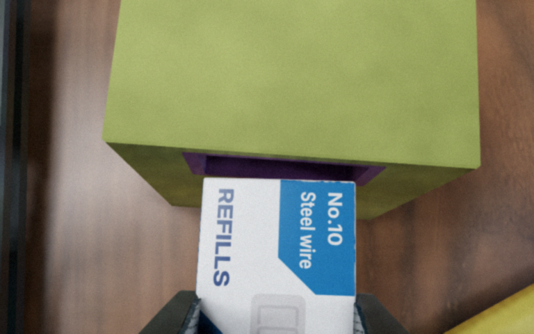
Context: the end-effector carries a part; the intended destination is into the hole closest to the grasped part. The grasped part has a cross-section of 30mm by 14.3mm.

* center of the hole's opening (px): (281, 170)
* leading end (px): (279, 185)
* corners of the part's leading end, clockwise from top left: (202, 176), (356, 180), (347, 193), (212, 189)
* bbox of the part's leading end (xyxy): [202, 176, 356, 193]
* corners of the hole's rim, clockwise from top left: (197, 154), (370, 166), (351, 184), (205, 174)
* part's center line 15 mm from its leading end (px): (277, 258)
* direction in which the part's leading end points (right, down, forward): [0.04, -0.97, 0.23]
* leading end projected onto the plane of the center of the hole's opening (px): (280, 166)
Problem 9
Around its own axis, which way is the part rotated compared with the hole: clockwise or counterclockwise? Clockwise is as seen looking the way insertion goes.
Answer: counterclockwise
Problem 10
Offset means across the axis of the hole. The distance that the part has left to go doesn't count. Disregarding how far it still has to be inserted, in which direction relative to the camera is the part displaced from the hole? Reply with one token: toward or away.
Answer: toward
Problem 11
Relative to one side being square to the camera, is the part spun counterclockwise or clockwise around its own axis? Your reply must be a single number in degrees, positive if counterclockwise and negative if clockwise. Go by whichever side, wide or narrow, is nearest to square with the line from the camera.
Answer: +1
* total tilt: 2 degrees
